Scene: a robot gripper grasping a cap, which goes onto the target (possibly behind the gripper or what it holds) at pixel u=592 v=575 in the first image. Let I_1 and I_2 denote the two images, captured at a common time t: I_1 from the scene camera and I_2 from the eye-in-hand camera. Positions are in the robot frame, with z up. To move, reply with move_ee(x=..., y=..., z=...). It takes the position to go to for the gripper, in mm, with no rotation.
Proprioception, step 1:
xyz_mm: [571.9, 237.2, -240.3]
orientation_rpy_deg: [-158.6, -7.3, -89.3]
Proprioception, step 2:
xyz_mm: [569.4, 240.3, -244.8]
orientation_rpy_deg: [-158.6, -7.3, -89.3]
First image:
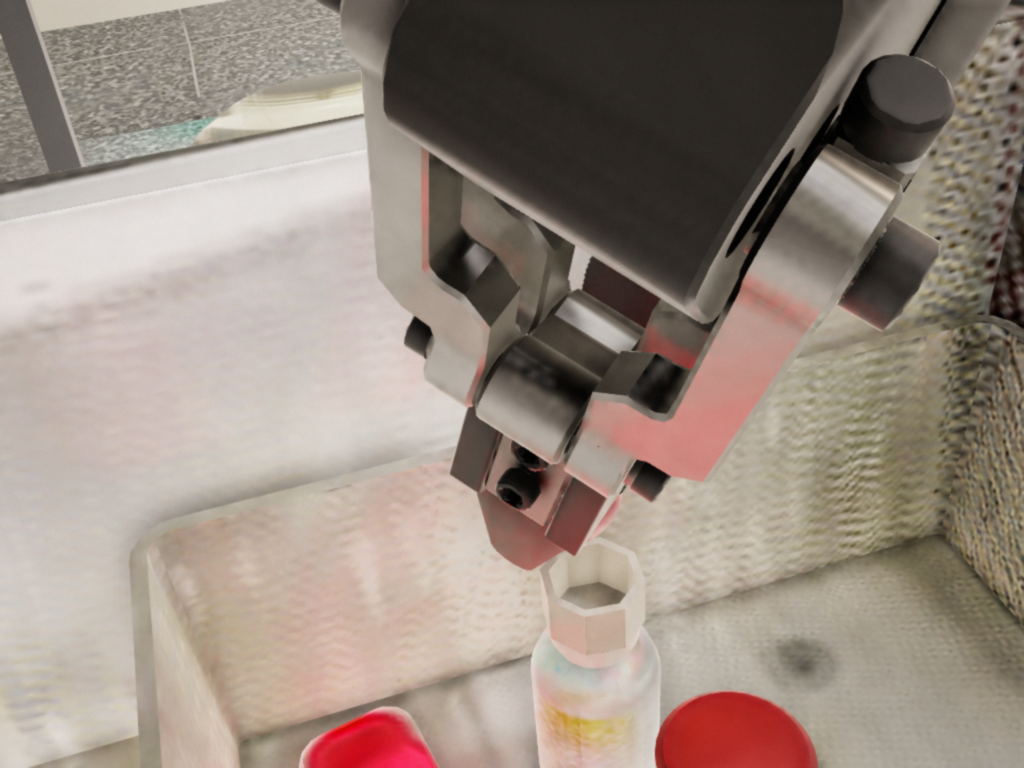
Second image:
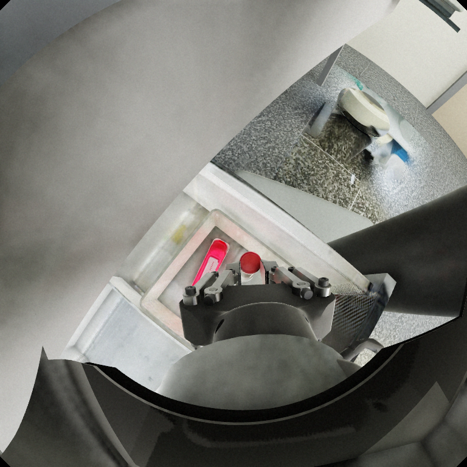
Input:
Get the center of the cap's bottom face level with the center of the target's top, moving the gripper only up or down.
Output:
move_ee(x=569.4, y=240.3, z=-258.9)
